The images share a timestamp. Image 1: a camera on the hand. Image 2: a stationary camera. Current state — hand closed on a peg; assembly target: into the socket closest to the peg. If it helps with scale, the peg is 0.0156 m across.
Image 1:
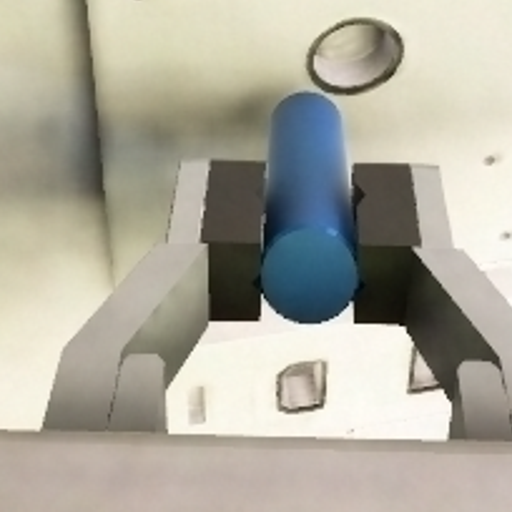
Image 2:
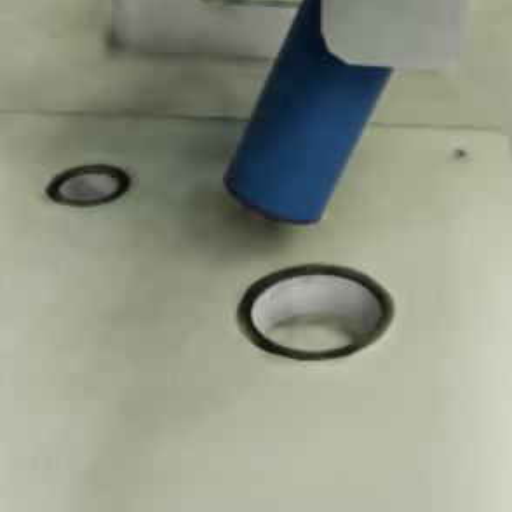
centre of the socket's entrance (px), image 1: [354, 57]
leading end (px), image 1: [306, 127]
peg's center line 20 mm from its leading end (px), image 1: [307, 176]
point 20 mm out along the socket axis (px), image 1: [376, 130]
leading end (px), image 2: [272, 197]
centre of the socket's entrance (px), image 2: [316, 309]
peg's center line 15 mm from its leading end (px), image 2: [312, 111]
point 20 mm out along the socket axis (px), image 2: [316, 194]
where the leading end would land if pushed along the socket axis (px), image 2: [273, 257]
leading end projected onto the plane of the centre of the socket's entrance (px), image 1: [297, 87]

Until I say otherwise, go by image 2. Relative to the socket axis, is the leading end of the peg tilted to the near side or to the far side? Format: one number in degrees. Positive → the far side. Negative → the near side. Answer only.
-8

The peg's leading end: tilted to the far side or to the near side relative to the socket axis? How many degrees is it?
8° to the near side

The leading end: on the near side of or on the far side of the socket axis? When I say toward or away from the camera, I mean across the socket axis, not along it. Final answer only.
far side

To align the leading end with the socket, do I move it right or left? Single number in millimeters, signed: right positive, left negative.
6

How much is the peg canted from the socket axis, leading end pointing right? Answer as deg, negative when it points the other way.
-24

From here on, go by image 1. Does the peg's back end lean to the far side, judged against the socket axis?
no

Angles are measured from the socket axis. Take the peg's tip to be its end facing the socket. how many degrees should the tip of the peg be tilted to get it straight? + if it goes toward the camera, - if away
+25°

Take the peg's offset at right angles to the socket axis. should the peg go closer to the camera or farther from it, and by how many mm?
closer to the camera, 4 mm

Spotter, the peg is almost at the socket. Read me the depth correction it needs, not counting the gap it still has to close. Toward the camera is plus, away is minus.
+4 mm

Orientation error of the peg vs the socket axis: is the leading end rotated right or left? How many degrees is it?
4° right
